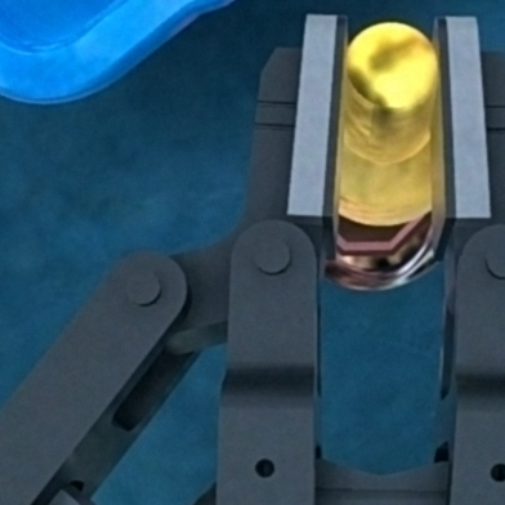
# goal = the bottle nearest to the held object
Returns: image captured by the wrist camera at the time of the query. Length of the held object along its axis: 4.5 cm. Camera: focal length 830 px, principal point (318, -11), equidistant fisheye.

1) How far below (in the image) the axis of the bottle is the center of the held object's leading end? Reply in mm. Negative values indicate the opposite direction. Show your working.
Leading end at (382, 146), bottle at (366, 195)
Gap along the axis ≈ 5.7 mm
Pushed straight on, it lands at (382, 146)
Its miss has a component of 48.6 px up in the image
Scale that way ≈ 4.48 px/mm
Offset = 48.6 / 4.48 = 10.8 mm
Answer: -10.8

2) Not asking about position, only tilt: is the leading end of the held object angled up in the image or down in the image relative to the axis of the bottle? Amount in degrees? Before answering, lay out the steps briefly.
Leading end at (382, 146)
30 mm back along its center line: (388, 97)
If it were straight, that would be at (382, 147)
The difference has a component of 50.6 px up in the image
At about 5.53 px/mm, that's 50.6 / 5.53 = 9.2 mm
Its tail end leans asin(9.2 / 30) = 18° that way, so its leading end points down in the image
Answer: Down, 18 degrees

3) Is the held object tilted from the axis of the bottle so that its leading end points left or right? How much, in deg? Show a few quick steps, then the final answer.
Leading end at (382, 146)
30 mm back along its center line: (388, 97)
If it were straight, that would be at (382, 147)
The difference has a component of 5.8 px right
At about 5.55 px/mm, that's 5.8 / 5.55 = 1.0 mm
Its tail end leans asin(1.0 / 30) = 2° that way, so its leading end points left
Answer: Left, 2 degrees

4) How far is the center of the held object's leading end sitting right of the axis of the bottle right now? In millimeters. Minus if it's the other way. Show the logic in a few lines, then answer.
Leading end at (382, 146), bottle at (366, 195)
Gap along the axis ≈ 5.7 mm
Pushed straight on, it lands at (382, 146)
Its miss has a component of 15.5 px right
Scale that way ≈ 4.52 px/mm
Offset = 15.5 / 4.52 = 3.4 mm
Answer: 3.4
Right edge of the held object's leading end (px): (463, 146)
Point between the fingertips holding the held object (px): (389, 77)
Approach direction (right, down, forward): [0.07, 0.18, 0.98]
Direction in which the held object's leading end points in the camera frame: [0.03, 0.48, 0.88]
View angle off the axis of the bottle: 4 degrees
